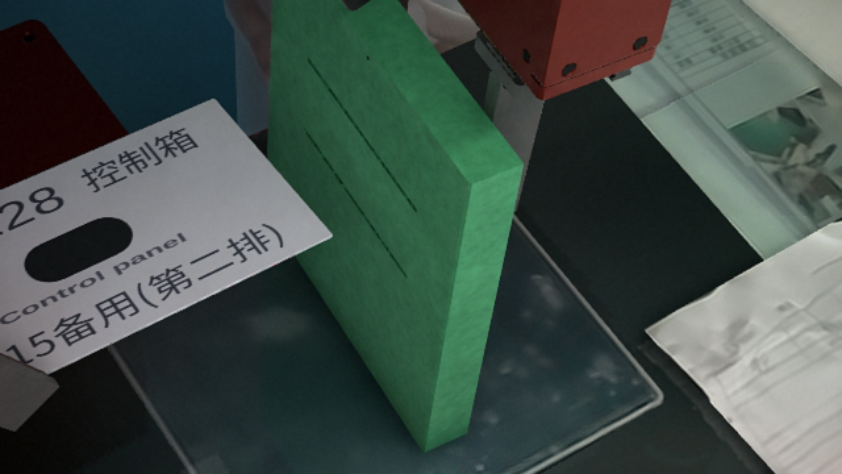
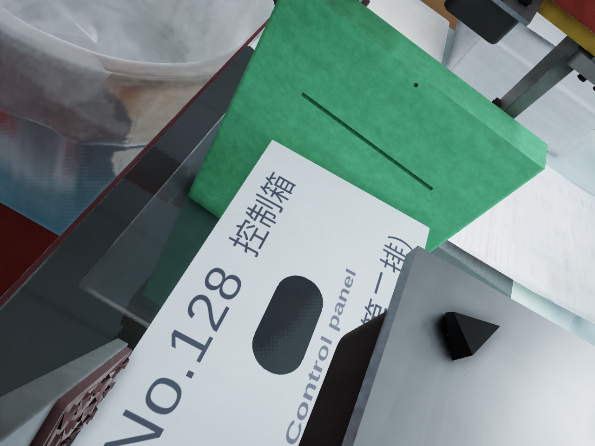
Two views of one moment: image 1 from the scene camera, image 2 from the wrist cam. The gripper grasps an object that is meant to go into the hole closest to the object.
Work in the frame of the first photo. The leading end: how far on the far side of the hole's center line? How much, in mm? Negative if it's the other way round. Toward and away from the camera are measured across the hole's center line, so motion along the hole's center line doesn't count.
-4.6
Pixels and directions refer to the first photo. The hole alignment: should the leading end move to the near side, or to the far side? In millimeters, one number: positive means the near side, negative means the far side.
-4.6
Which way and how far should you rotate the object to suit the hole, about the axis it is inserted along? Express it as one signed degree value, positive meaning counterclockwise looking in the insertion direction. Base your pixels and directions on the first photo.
-5°
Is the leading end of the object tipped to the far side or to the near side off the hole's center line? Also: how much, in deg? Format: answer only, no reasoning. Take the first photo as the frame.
Far side, 2 deg
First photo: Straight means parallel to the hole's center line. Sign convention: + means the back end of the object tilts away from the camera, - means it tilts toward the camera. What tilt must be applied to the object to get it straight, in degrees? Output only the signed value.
+2
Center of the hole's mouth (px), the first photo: (360, 132)
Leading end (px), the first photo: (272, 164)
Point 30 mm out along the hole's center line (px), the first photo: (286, 160)
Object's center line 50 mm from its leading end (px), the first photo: (144, 222)
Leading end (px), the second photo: (351, 184)
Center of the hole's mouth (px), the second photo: (367, 142)
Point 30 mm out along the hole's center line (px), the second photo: (347, 177)
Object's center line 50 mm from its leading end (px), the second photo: (314, 270)
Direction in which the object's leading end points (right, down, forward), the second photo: [0.35, -0.68, 0.64]
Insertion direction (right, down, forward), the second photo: [0.40, -0.64, 0.66]
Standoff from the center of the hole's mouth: 36.9 mm
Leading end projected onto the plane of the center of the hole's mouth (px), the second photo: (376, 140)
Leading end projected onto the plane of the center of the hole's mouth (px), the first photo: (364, 130)
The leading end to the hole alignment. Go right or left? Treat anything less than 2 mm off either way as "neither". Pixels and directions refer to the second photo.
Left
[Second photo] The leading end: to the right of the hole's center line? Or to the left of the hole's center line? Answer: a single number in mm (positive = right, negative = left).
+3.1
